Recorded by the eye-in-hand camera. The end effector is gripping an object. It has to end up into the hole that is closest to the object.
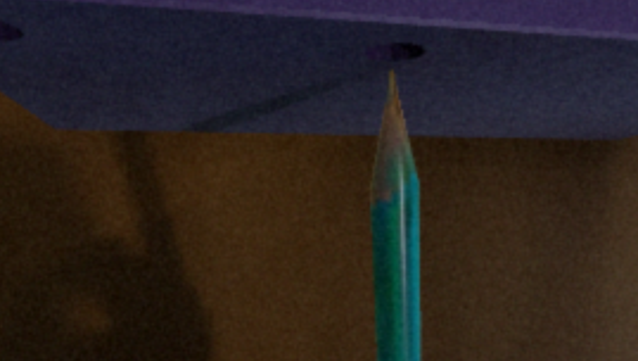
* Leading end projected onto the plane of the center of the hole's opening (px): (391, 62)

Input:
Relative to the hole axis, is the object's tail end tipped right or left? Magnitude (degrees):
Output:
0 degrees
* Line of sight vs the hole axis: 77 degrees
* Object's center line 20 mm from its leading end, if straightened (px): (395, 236)
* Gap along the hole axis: 1 mm

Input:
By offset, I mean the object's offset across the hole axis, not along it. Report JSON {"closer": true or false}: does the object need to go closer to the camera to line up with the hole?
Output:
{"closer": true}
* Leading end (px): (391, 69)
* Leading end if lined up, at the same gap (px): (394, 60)

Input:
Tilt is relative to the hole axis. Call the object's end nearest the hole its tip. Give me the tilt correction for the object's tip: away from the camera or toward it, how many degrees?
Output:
Away from the camera, 14°

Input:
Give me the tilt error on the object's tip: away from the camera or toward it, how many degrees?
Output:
Toward the camera, 14°
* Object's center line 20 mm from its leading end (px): (395, 231)
